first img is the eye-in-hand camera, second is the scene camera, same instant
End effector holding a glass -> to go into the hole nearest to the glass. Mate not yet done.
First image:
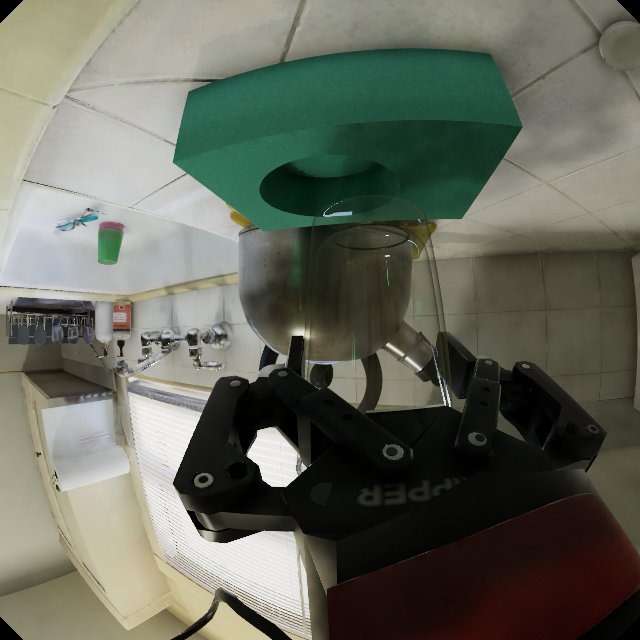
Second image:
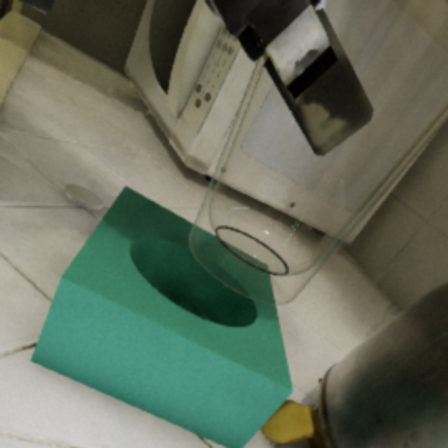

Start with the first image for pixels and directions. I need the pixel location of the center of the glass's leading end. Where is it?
[369, 217]

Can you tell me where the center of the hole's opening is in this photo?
[329, 192]

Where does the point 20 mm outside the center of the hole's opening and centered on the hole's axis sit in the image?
[331, 228]

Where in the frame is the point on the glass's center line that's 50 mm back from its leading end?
[374, 306]

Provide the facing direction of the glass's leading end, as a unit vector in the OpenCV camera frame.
[-0.02, -1.00, 0.06]

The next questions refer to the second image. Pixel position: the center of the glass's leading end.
[239, 271]

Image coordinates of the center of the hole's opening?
[196, 279]

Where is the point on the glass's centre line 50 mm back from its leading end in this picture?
[295, 178]

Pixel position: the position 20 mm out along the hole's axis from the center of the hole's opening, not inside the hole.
[216, 244]

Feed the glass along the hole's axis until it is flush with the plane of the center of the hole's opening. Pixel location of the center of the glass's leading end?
[231, 283]

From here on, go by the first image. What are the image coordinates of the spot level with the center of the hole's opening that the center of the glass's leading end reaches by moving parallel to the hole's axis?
[368, 204]

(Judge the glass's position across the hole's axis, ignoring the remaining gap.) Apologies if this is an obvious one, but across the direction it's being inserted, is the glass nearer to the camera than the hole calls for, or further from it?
further

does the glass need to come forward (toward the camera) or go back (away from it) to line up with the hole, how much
forward, 19.2 mm

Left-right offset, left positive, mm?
-20.1 mm

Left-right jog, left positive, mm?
20.1 mm

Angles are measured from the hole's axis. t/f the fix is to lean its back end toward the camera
false

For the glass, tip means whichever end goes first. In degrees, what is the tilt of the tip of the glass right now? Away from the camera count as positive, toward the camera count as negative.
+2°

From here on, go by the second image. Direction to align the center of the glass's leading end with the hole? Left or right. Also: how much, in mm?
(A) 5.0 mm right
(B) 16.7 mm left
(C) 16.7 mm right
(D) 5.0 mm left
B

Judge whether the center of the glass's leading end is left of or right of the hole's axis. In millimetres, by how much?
right, 16.7 mm
